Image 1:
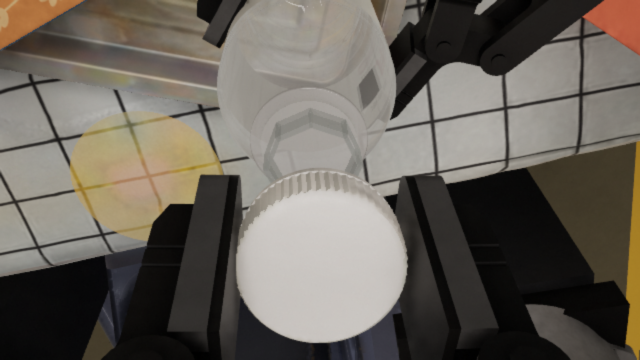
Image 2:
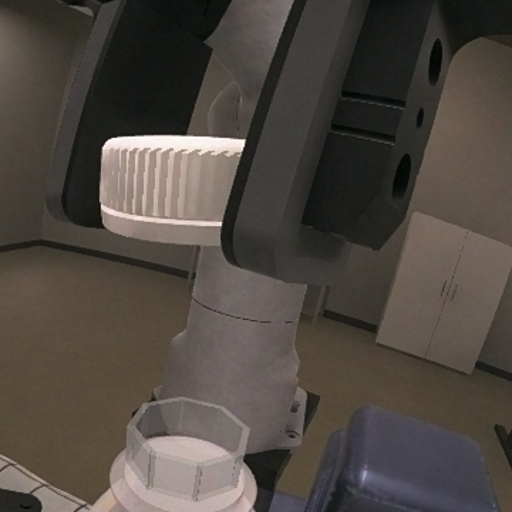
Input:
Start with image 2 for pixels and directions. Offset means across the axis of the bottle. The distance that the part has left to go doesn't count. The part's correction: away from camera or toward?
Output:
Away from the camera.
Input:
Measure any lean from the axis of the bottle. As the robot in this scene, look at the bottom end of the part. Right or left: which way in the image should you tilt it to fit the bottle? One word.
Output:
left
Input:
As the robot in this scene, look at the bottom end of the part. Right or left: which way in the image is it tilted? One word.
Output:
right
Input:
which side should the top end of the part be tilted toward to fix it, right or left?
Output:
right
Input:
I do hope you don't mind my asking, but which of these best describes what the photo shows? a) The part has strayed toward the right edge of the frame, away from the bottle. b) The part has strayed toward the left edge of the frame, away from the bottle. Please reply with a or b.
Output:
b
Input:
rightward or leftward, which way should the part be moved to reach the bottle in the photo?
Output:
rightward
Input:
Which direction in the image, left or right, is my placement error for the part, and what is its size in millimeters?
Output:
Left, 4 mm
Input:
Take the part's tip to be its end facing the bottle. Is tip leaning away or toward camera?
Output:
away
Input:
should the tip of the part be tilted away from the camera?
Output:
no
